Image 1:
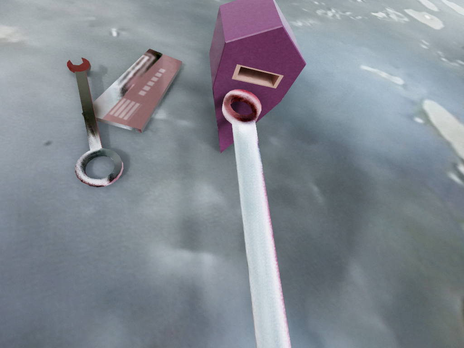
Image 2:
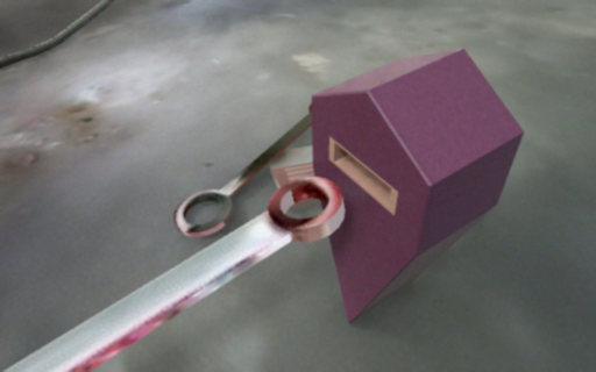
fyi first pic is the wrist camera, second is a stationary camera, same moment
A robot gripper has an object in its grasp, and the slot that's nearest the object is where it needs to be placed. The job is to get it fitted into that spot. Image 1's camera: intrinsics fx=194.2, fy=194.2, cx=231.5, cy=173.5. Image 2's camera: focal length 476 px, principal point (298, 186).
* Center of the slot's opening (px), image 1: (257, 77)
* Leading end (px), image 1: (239, 92)
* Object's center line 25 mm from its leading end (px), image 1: (244, 126)
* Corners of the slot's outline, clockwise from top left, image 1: (240, 66), (279, 75), (273, 86), (236, 78)
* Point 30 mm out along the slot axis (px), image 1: (267, 114)
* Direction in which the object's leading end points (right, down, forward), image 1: [-0.10, -0.93, 0.35]
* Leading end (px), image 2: (335, 189)
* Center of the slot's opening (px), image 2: (360, 174)
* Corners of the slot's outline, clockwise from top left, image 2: (334, 142), (391, 188), (388, 208), (333, 161)
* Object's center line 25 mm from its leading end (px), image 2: (271, 230)
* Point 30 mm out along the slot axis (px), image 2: (275, 219)
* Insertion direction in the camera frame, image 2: [0.82, -0.41, 0.39]
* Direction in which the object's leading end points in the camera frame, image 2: [0.80, -0.49, 0.34]
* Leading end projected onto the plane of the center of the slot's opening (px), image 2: (342, 186)
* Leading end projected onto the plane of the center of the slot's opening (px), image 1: (238, 89)

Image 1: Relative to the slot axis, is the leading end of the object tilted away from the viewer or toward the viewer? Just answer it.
Toward

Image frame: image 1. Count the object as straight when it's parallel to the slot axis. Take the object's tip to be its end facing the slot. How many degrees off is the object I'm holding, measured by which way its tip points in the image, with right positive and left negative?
2°

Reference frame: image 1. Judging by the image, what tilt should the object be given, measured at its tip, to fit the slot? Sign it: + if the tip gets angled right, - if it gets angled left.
-2°

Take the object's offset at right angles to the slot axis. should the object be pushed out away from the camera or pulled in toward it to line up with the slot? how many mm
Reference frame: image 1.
pulled in toward the camera, 5.2 mm

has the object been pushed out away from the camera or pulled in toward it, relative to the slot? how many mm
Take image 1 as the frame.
pushed out away from the camera, 5.2 mm

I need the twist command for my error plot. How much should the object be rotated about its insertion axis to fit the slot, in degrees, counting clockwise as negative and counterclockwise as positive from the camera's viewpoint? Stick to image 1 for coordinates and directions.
-8°

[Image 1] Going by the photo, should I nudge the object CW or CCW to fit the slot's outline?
Nudge it 8° CW.
